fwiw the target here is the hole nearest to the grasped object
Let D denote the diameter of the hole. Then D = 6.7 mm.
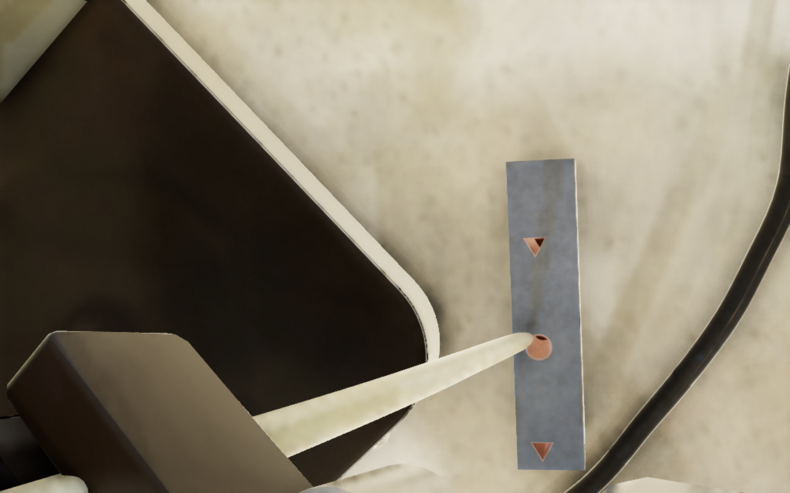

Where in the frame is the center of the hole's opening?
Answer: (538, 347)

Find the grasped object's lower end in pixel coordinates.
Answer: (529, 337)

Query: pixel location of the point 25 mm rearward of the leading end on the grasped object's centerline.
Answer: (511, 344)

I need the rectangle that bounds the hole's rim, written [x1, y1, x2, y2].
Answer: [527, 335, 550, 358]

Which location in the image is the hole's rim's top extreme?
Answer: (538, 335)

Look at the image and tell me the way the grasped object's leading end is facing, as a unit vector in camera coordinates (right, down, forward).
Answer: [0.33, 0.02, 0.94]

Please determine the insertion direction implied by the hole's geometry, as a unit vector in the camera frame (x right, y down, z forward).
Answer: [0.20, -0.06, 0.98]

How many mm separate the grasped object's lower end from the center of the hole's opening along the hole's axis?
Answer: Can't tell exactly from nearly end-on: probably 0 to 18 mm. A look from the side would help.

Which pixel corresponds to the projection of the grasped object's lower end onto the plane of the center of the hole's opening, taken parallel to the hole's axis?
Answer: (529, 337)

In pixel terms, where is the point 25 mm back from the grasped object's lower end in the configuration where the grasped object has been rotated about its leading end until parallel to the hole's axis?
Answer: (524, 352)

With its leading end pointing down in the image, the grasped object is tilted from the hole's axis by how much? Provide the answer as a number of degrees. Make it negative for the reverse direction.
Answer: 5

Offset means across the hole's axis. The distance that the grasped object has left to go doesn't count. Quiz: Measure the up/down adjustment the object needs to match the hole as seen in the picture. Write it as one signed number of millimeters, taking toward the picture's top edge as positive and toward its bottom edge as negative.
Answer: -2.9 mm

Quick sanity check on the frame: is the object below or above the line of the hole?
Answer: Above

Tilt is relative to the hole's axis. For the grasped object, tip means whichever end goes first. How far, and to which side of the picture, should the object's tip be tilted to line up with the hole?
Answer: 8° to the left

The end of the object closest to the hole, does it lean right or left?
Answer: It leans right.
